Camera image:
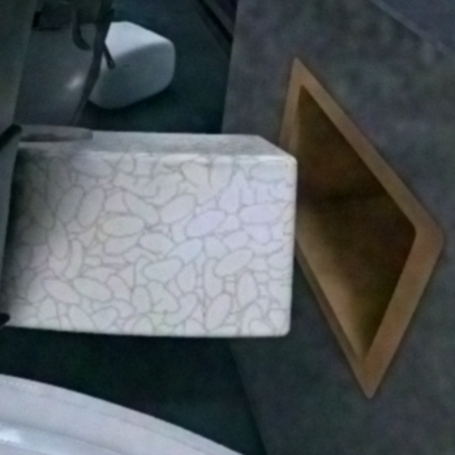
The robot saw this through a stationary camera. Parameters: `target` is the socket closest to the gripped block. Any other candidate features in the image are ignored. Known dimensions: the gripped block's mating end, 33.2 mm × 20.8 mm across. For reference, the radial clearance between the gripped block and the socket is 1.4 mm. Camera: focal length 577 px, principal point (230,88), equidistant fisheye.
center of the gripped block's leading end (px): (274,219)
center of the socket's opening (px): (331,214)
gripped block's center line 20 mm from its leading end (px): (125,216)
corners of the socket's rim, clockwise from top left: (301,82), (418,231), (362,365), (277,203)
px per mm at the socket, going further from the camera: 3.0
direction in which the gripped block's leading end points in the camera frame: [1.00, 0.03, 0.06]
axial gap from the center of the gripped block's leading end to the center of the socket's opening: 8.5 mm
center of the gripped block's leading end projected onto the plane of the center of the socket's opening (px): (330,213)
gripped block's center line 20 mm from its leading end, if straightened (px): (125,229)
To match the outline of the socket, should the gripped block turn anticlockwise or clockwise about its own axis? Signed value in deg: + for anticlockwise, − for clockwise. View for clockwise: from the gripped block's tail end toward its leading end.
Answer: -27
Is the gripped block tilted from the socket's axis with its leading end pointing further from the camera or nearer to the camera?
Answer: nearer
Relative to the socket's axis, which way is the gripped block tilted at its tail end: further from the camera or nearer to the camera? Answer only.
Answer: further
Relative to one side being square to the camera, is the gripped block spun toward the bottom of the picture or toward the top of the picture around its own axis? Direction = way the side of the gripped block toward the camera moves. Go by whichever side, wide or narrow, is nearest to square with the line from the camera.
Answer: down
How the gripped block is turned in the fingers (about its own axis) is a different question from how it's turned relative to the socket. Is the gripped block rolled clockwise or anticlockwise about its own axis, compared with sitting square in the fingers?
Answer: anticlockwise
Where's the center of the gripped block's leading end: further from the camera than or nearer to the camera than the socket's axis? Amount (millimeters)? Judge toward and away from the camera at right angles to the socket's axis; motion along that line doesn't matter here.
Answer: 0.1 mm further
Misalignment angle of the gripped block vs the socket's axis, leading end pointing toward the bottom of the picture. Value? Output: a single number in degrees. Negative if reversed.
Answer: +5
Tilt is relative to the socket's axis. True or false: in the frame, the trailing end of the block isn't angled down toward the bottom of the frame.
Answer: True
